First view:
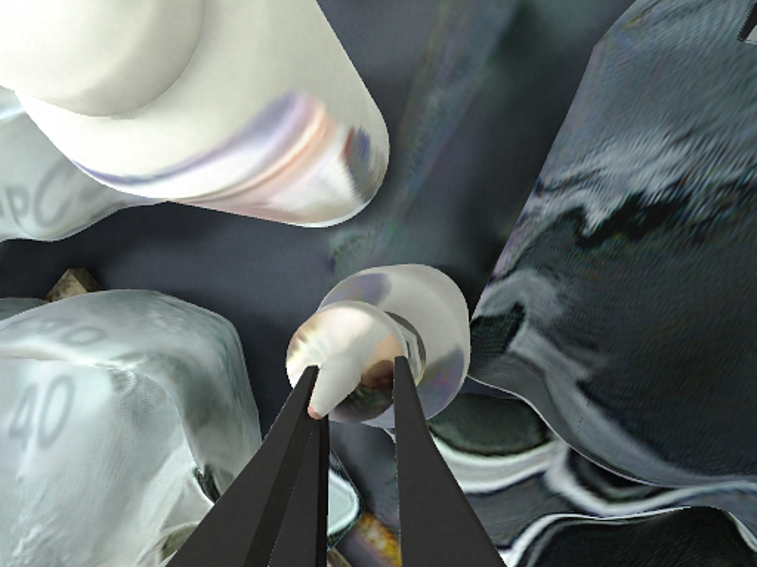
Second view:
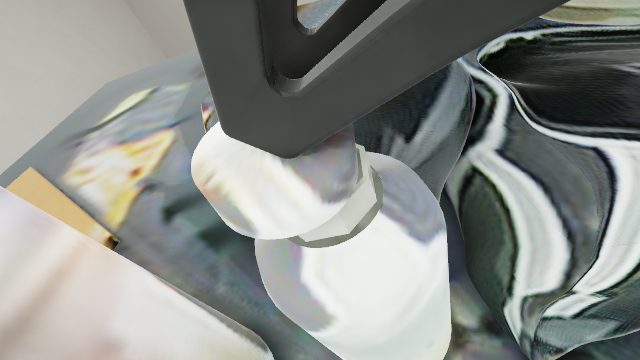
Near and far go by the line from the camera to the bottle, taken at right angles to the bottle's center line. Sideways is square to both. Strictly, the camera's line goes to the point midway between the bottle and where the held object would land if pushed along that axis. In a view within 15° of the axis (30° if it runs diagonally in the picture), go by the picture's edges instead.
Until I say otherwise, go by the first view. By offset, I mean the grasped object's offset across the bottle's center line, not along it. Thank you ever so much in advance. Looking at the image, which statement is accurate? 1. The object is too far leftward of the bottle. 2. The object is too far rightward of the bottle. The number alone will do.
1
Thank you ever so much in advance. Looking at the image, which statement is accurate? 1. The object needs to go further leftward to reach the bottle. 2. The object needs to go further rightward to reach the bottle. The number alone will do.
2
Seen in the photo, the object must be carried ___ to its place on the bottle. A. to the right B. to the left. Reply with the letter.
A
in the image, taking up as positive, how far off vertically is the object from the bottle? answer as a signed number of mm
+4.6 mm
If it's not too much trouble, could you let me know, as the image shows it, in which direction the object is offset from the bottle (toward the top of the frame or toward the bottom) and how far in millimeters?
Toward the top of the frame, 4.6 mm
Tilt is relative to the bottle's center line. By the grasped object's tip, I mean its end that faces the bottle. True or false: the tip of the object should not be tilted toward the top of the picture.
True
